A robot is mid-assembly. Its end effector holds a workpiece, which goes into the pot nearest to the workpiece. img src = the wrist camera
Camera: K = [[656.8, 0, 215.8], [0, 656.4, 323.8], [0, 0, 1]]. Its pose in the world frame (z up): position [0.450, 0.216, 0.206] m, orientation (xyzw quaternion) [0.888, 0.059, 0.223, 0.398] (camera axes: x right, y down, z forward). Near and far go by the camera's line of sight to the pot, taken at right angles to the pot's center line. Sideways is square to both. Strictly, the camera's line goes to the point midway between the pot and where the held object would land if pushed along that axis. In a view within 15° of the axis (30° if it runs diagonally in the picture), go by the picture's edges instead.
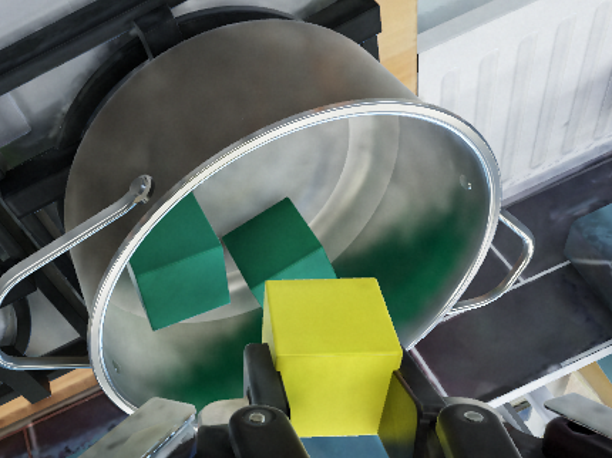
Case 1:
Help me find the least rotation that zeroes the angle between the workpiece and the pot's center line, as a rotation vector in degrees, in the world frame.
[5, 21, 0]
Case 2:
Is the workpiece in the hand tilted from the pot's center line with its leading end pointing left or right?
right
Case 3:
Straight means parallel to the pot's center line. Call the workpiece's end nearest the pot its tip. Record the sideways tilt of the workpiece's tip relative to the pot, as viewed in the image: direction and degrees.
Right, 12°
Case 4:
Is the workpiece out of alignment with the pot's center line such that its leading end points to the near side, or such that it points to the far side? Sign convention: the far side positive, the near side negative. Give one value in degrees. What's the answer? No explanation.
+18
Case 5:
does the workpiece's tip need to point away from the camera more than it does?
no
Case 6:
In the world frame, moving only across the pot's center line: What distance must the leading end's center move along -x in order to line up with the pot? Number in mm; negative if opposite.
-5
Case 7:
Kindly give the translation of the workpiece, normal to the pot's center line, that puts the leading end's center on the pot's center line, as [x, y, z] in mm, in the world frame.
[4.6, -4.6, 0.0]
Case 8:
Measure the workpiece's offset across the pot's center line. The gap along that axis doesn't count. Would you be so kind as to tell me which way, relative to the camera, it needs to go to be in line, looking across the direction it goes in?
Away from the camera
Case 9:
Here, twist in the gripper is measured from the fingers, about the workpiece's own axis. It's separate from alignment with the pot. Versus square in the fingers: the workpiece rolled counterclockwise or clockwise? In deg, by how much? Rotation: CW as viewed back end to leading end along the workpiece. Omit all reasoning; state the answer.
counterclockwise, 1°
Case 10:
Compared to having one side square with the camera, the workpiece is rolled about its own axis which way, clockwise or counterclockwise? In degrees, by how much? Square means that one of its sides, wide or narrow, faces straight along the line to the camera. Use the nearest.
clockwise, 15°
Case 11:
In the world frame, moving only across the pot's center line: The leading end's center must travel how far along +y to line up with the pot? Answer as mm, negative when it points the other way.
-5
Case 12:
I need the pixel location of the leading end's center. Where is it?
(315, 320)
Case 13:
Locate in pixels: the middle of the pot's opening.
(303, 299)
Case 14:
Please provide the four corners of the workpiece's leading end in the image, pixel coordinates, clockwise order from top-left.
(264, 279), (376, 276), (360, 357), (260, 360)
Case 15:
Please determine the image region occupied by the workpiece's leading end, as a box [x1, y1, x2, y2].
[260, 276, 376, 360]
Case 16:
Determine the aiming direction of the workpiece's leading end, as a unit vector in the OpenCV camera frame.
[-0.03, -0.65, 0.76]
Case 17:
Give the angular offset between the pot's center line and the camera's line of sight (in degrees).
56°
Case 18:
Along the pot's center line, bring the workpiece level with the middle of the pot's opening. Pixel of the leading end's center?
(296, 288)
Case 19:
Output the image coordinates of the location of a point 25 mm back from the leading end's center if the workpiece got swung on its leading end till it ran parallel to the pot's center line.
(358, 392)
